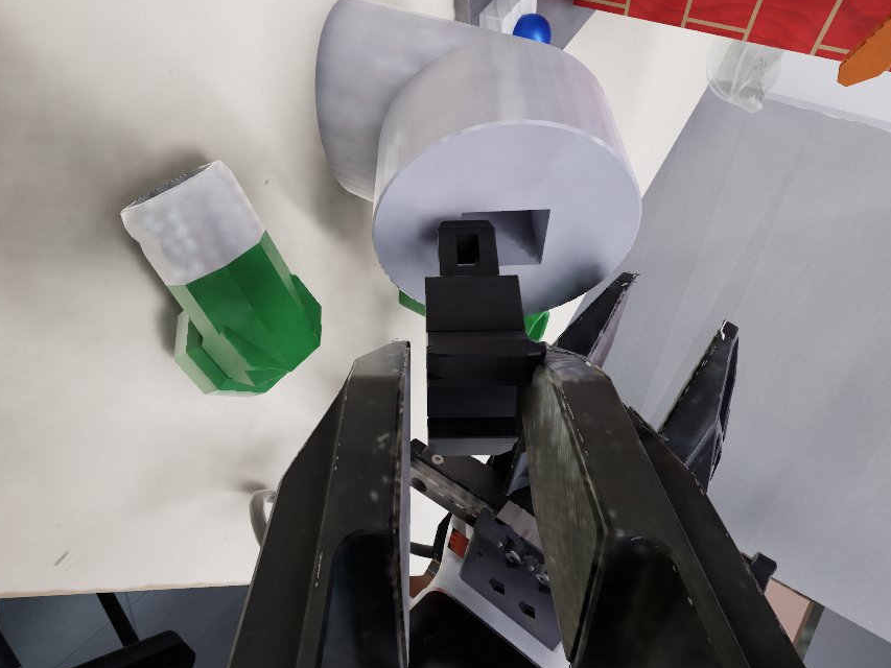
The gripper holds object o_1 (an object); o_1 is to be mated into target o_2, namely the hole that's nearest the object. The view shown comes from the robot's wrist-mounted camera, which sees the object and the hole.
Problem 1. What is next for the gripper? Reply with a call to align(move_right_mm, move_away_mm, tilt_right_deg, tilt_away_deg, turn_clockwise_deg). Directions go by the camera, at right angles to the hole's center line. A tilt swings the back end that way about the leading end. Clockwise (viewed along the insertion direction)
align(8.5, 5.3, 0, -5, -2)
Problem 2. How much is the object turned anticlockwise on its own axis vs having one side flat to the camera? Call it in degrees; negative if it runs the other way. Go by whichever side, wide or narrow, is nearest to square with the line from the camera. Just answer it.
-6
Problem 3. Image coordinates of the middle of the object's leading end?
(464, 232)
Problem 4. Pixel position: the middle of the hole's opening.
(503, 239)
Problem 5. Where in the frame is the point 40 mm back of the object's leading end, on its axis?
(475, 395)
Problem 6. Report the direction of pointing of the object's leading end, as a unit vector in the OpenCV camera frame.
[0.00, -0.85, 0.53]
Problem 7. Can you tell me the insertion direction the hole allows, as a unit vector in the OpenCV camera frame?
[0.02, -0.80, 0.60]
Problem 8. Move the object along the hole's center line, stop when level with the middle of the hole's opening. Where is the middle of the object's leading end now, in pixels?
(463, 227)
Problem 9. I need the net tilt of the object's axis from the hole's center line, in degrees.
5 deg
